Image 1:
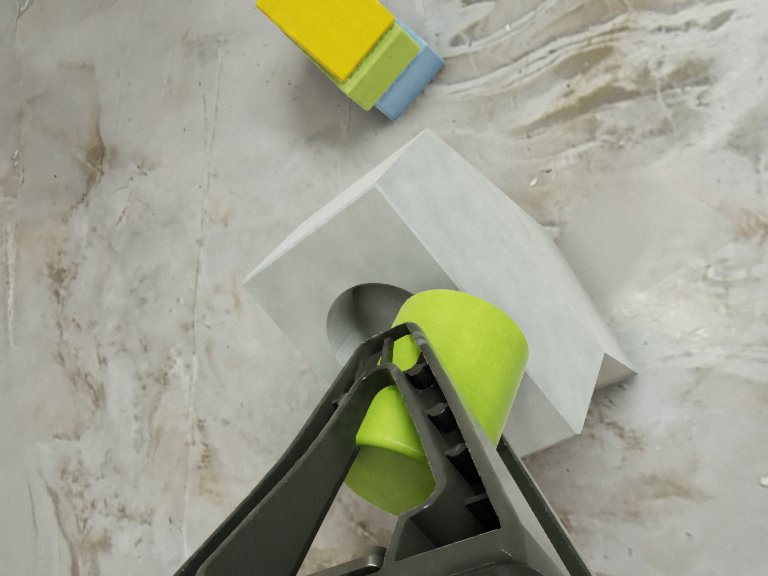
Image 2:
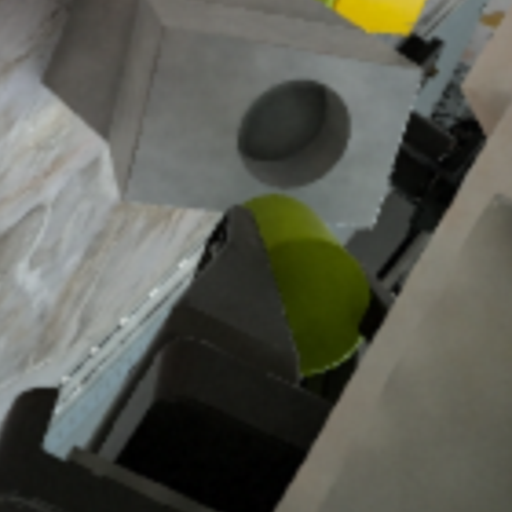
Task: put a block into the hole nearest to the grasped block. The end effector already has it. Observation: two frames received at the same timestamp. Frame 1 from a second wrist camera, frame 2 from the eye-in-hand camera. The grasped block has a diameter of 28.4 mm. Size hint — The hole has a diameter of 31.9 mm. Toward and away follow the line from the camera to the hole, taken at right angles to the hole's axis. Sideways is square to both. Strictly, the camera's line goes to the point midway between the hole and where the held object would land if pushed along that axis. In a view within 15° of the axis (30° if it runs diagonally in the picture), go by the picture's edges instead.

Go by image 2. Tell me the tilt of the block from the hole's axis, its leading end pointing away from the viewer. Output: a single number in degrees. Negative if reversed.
+18.3
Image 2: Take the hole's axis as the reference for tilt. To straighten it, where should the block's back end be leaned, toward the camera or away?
It should be leaned away from the camera.
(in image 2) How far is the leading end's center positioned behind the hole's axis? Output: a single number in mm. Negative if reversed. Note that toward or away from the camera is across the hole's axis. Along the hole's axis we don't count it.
+16.4
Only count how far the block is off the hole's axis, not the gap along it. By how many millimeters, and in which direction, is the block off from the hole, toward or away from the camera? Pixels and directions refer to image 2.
16.4 mm away from the camera
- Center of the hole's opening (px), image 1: (387, 341)
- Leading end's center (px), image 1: (464, 333)
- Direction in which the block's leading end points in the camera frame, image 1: [0.38, -0.72, 0.58]
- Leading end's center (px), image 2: (272, 248)
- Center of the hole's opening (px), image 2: (294, 135)
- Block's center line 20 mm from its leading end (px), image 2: (288, 276)
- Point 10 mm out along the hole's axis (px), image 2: (308, 152)
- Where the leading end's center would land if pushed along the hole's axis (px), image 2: (258, 222)
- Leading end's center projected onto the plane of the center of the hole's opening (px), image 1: (480, 304)
